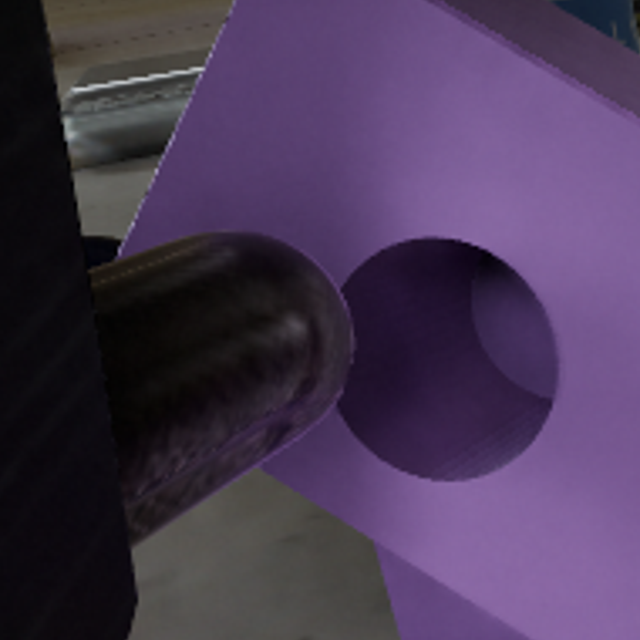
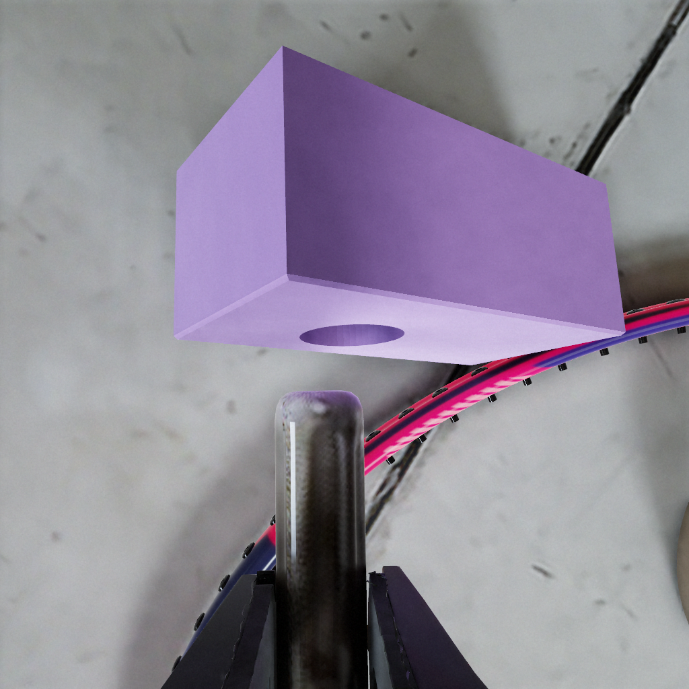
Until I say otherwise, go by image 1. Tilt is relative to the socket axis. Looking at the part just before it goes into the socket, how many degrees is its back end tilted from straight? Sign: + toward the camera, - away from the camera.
-3°
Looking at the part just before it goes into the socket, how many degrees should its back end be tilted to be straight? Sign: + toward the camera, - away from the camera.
+3°
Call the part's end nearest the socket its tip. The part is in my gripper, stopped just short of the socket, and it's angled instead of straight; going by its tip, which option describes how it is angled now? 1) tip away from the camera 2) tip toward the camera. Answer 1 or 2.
2
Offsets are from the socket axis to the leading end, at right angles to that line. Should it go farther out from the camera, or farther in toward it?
Farther in toward the camera, 4.1 mm.
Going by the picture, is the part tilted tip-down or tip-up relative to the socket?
tip-up
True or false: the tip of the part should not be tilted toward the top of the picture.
True
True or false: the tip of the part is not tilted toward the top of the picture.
False
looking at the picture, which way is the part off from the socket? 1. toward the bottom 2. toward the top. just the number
2
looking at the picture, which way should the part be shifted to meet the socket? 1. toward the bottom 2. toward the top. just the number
1
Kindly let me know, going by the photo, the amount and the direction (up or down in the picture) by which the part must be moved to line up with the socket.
Down, 6.0 mm
